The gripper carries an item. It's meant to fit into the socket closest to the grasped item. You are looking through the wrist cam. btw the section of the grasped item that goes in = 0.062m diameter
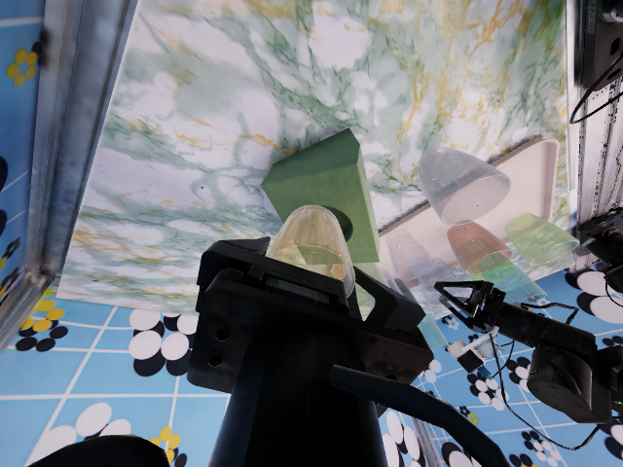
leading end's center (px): (312, 227)
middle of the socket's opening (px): (323, 228)
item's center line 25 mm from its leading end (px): (311, 241)
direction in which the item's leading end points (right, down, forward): [0.06, -0.56, 0.82]
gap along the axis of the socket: 13.0 mm
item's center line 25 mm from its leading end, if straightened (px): (307, 244)
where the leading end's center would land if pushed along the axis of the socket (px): (315, 219)
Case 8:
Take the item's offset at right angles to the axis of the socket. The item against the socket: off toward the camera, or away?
toward the camera
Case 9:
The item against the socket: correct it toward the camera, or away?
away
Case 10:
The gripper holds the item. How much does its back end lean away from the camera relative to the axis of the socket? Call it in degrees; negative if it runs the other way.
-14
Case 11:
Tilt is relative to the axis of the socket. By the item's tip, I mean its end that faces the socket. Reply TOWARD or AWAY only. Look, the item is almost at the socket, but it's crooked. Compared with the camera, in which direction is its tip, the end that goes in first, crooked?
AWAY
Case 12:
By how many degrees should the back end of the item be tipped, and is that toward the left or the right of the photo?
6°, toward the left.
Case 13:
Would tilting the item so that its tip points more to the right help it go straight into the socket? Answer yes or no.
yes
